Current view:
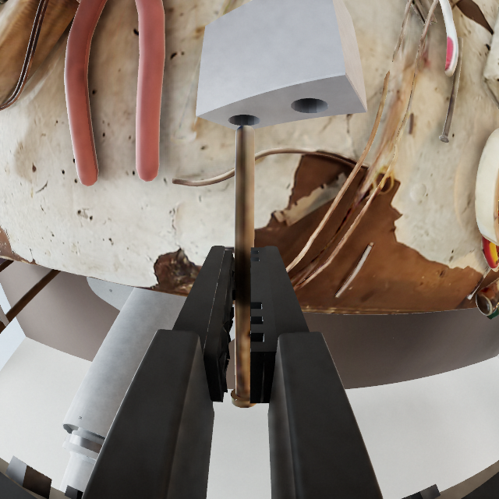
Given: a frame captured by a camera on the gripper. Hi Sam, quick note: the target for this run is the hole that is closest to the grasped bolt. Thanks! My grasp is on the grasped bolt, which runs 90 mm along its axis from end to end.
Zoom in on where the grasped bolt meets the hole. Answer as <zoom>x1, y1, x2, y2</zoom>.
<zoom>130, 50, 320, 240</zoom>
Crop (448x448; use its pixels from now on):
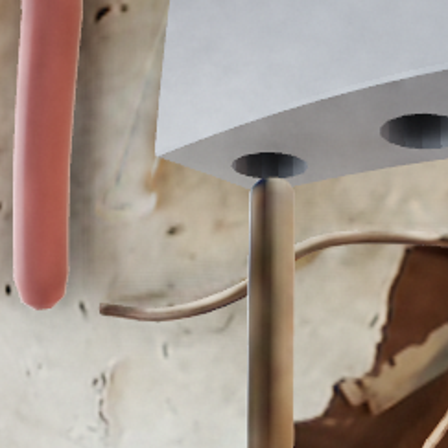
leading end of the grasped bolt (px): (272, 183)
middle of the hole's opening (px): (269, 166)
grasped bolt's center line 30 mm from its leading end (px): (269, 414)
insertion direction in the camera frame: [0.02, -0.99, -0.15]
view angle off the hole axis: 68°
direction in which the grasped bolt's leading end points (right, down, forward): [0.01, -1.00, -0.06]
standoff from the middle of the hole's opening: 5.4 mm
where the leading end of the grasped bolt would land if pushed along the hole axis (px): (273, 146)

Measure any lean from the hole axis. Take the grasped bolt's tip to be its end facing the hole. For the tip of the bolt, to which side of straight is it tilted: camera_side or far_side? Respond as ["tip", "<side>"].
["tip", "far_side"]

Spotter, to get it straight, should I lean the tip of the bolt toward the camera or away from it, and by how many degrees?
Toward the camera, 5°

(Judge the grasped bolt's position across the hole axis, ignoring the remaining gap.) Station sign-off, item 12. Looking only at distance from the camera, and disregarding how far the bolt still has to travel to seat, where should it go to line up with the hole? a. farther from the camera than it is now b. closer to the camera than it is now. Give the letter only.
a
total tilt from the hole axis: 5°
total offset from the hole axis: 7.5 mm
